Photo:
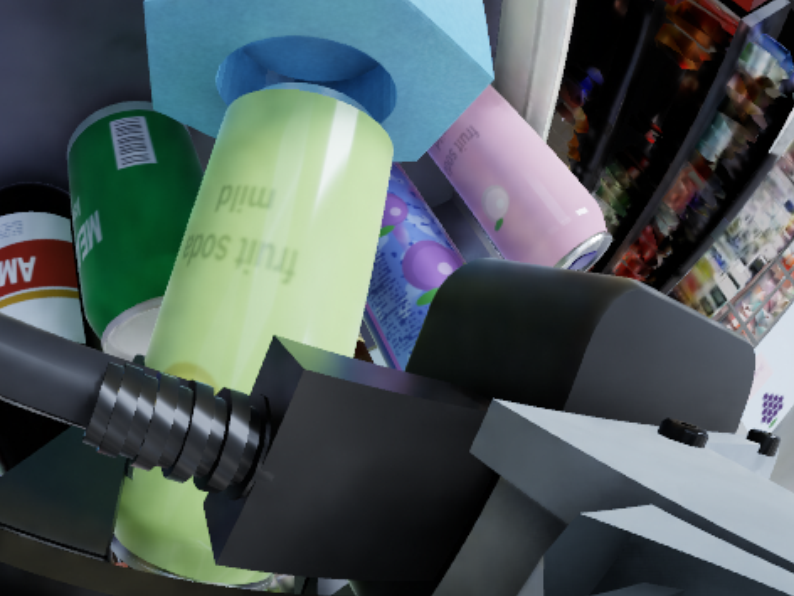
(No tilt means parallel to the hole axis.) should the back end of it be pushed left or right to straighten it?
right
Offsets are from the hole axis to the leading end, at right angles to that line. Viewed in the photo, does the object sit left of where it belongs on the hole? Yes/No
No
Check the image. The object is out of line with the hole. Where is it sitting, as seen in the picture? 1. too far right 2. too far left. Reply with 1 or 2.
1
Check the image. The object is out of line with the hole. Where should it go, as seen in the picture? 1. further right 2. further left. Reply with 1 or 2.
2
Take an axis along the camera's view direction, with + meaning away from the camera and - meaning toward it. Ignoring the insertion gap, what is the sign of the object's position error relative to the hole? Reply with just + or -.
+
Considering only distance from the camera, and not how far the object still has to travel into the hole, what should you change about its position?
Move it closer to the camera
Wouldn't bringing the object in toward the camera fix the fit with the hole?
Yes
